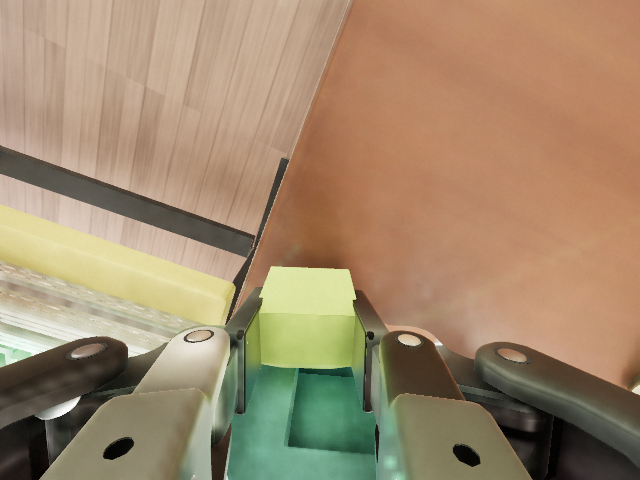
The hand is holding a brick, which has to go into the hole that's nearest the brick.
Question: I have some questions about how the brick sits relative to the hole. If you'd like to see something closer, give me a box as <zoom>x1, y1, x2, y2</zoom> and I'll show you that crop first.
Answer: <zoom>160, 160, 480, 480</zoom>
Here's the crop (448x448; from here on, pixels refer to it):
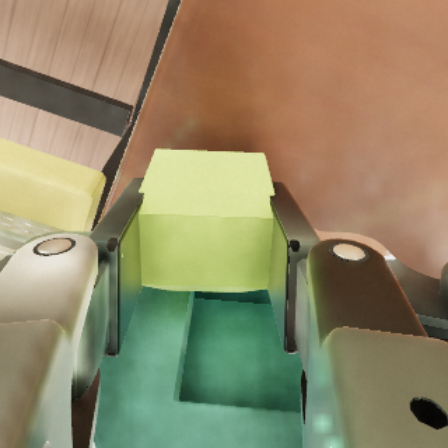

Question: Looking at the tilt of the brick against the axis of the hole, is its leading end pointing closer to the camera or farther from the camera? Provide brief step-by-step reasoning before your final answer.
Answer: If it were straight, the brick would be seen about 45° from end-on
It's seen about 50° from end-on
Its tail end leans 50 - 45 = 5° farther from the camera, so its leading end points closer to the camera
Answer: Closer

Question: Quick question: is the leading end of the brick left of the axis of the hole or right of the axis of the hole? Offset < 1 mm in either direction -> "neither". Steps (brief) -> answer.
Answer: Leading end at (205, 254), hole at (258, 325)
Gap along the axis ≈ 6.5 mm
Pushed straight in, it lands at (204, 272)
Its miss has a component of 57.5 px left
Scale that way ≈ 3.82 px/mm
Offset = 57.5 / 3.82 = 15.1 mm
Answer: Left

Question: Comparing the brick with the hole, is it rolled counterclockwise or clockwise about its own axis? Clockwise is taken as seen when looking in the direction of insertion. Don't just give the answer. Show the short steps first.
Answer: Across its leading end, its midline runs from (155, 253) to (256, 256)
Matched to the hole, that would run from (155, 251) to (256, 258)
So it's rolled about 3° counterclockwise
Answer: Counterclockwise

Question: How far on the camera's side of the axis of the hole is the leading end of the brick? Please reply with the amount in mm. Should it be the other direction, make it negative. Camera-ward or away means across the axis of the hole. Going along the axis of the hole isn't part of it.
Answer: -14.4

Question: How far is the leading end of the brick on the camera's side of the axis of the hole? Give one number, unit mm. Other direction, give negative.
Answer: -14.4

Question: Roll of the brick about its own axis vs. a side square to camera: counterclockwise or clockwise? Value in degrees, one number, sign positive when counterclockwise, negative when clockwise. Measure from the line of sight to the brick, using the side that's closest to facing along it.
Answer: -1
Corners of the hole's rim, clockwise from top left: (194, 263), (318, 273), (350, 417), (172, 400)
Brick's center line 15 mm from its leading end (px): (207, 207)
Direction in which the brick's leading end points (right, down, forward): [-0.05, 0.94, 0.33]
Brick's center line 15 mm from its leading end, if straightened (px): (207, 210)
